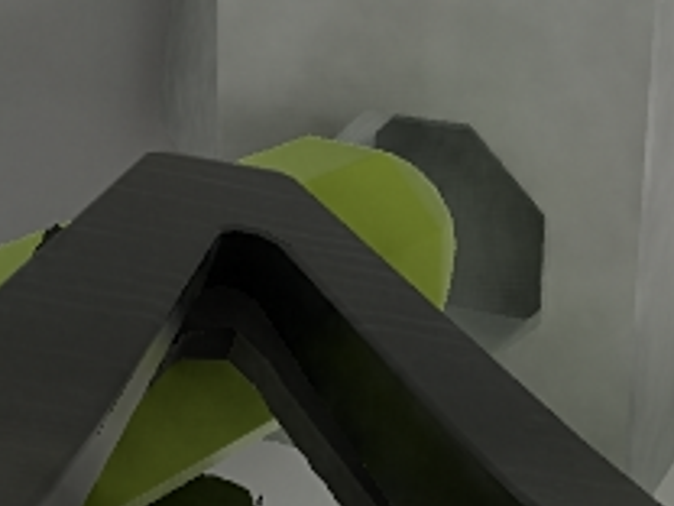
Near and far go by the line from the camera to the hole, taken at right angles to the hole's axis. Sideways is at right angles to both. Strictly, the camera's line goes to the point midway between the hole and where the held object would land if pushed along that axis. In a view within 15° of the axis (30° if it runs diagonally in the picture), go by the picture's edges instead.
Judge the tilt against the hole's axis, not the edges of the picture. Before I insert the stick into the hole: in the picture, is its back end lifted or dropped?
Lifted
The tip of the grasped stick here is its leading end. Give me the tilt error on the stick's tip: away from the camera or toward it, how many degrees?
Toward the camera, 7°
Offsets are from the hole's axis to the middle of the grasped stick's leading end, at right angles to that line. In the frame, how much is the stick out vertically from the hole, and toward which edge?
2.3 mm, toward the top edge
